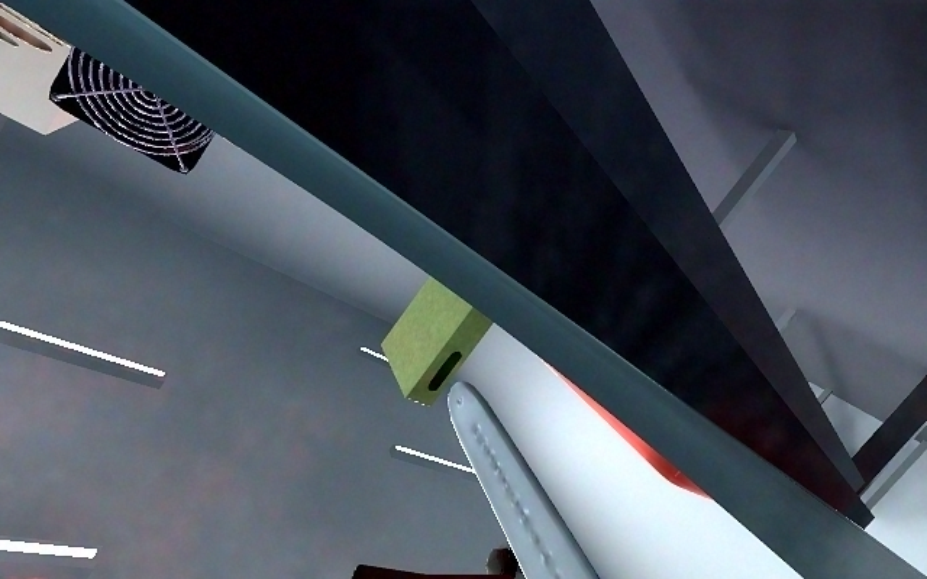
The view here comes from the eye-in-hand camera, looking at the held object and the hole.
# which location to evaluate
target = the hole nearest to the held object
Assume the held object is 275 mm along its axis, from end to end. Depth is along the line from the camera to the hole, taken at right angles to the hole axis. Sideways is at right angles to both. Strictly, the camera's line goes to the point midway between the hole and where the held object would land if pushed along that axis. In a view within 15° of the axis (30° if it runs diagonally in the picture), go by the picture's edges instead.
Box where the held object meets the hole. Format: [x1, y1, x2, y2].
[370, 300, 590, 520]
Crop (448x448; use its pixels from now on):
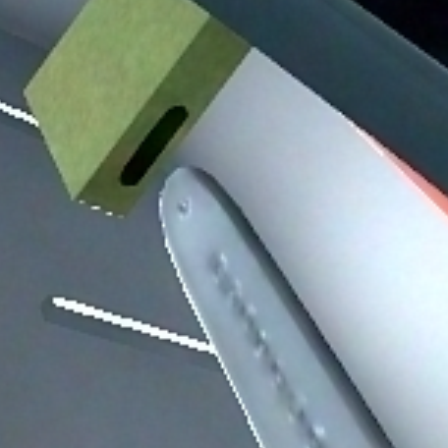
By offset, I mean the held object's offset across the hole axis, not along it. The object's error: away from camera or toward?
Toward the camera.
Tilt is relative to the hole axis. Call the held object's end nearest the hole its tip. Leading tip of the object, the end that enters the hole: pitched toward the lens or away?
Away
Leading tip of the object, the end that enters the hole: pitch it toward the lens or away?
Toward the lens
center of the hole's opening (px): (152, 146)
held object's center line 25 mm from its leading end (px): (212, 251)
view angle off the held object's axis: 41 deg
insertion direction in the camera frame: [-0.40, -0.40, 0.83]
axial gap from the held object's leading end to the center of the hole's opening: 18 mm
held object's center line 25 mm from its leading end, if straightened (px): (219, 253)
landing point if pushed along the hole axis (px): (144, 136)
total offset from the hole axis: 4 mm
